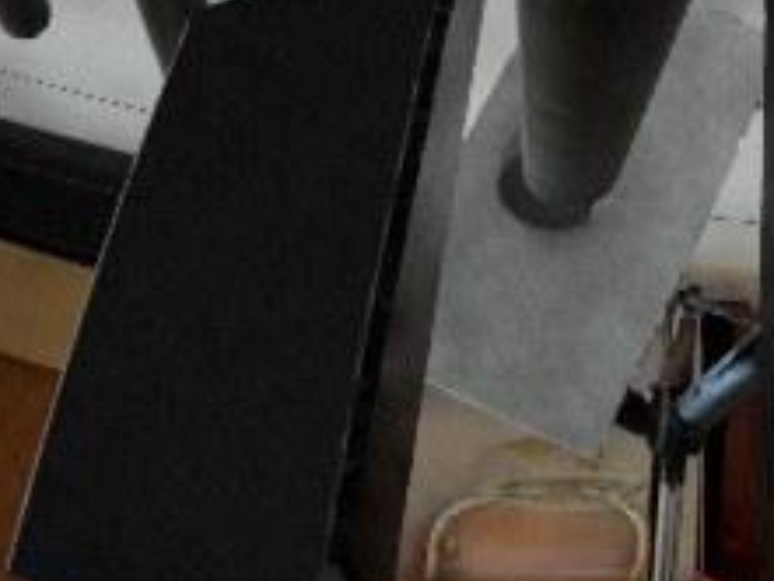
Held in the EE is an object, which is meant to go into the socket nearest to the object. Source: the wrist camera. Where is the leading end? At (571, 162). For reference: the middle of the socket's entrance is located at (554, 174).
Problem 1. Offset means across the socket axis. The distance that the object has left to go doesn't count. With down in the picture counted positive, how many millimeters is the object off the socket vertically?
-1.9 mm

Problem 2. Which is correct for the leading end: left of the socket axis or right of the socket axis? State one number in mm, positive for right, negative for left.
2.8

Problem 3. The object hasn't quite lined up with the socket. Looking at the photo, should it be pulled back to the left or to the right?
It should be pulled back to the left.

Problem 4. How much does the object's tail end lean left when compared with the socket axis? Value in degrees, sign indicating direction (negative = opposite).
3

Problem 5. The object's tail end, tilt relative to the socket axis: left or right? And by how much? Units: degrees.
left, 3°

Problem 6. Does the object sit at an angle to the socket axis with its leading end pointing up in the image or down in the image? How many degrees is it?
down, 1°

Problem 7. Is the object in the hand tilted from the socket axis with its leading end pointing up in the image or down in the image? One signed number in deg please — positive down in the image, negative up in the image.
1
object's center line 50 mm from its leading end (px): (582, 97)

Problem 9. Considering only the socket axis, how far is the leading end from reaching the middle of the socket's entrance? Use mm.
Can't tell exactly from nearly end-on: roughly 0 to 8 mm. A look from the side would settle it.
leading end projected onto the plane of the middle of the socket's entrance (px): (569, 165)
